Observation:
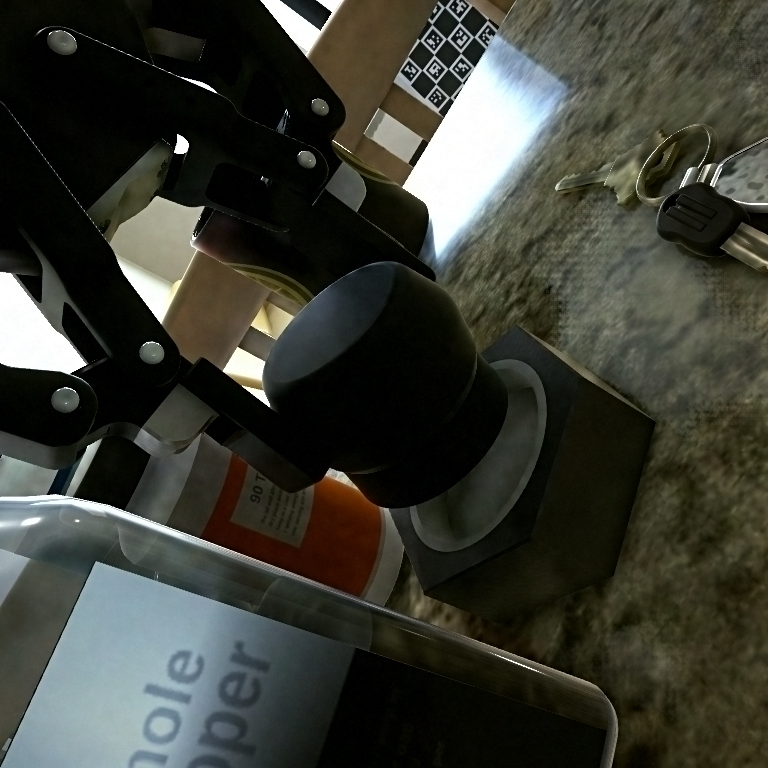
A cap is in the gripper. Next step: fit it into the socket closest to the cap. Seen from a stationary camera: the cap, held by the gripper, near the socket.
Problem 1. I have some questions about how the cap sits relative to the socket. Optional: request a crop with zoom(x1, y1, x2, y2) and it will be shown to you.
zoom(180, 170, 630, 620)
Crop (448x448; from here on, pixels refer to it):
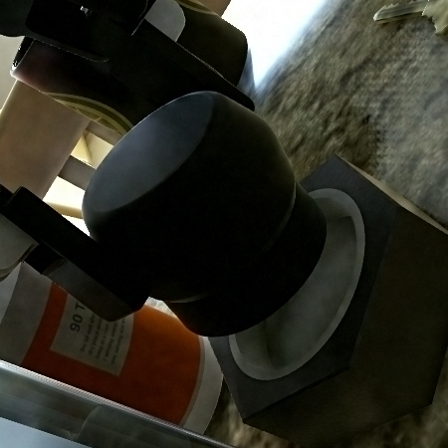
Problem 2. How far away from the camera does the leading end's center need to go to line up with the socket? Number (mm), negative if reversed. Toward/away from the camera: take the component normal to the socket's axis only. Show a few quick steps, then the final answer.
Leading end at (249, 262), socket at (289, 280)
Gap along the axis ≈ 11.8 mm
Pushed straight in, it lands at (283, 279)
Its miss has a component of 6.5 px farther from the camera
Scale that way ≈ 1.98 px/mm
Offset = 6.5 / 1.98 = 3.3 mm
=> -3.3
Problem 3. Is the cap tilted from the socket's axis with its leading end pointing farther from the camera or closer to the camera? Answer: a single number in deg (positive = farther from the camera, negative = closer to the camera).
+7
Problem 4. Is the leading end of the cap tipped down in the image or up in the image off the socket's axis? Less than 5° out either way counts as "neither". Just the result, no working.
Down
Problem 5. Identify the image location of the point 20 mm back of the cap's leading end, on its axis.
(203, 213)
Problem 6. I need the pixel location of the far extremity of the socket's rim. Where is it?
(250, 260)
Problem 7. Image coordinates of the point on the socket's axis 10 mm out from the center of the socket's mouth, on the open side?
(260, 265)
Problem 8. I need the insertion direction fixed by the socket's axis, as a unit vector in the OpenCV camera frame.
[0.81, 0.43, 0.39]
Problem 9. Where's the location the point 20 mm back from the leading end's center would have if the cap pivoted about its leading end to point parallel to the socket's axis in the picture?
(187, 230)
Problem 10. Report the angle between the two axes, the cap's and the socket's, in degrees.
18
